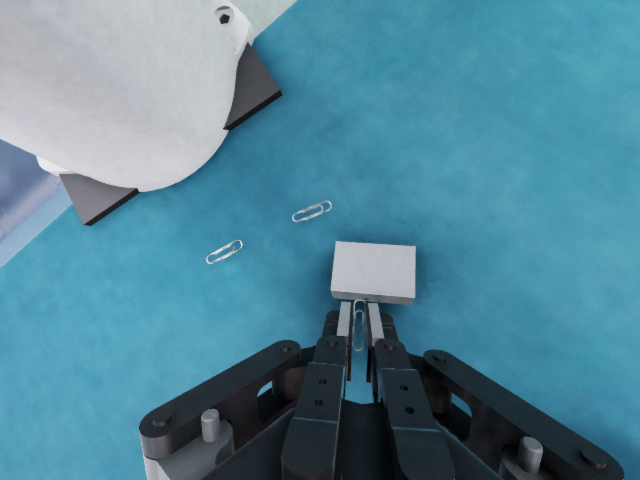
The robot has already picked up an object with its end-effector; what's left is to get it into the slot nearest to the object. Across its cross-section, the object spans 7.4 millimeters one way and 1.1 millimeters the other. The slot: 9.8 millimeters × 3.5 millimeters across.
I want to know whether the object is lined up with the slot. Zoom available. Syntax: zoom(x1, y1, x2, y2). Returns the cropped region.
zoom(310, 270, 410, 370)
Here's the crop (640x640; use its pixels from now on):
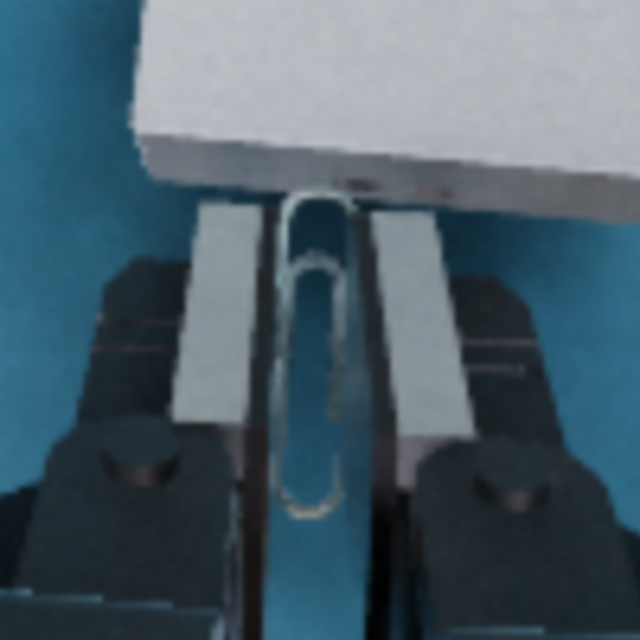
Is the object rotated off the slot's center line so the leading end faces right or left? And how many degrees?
0 deg
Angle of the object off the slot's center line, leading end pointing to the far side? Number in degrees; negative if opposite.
-3
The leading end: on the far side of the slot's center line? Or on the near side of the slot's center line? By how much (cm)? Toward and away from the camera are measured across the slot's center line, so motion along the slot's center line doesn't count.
Hard to tell from this view: probably between 1.00 cm to the near side and 0.10 cm to the far side. A closer look or another angle would help.
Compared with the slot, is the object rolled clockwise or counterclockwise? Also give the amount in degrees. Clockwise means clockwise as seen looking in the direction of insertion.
Unclear from this view: probably between 33 deg clockwise and 3 deg counterclockwise. I'd look again from closer, or from another side.
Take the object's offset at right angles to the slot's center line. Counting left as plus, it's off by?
6.3 mm
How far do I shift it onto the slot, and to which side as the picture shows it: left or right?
6.3 mm to the right
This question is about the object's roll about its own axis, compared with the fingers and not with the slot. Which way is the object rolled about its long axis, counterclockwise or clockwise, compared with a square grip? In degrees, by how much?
Hard to tell from this view: probably between 18 deg clockwise and 18 deg counterclockwise. A closer look or another angle would help.
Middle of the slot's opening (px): (393, 188)
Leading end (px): (322, 185)
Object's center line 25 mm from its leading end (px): (302, 480)
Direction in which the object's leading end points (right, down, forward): [0.11, -0.94, 0.33]
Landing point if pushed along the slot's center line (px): (323, 169)
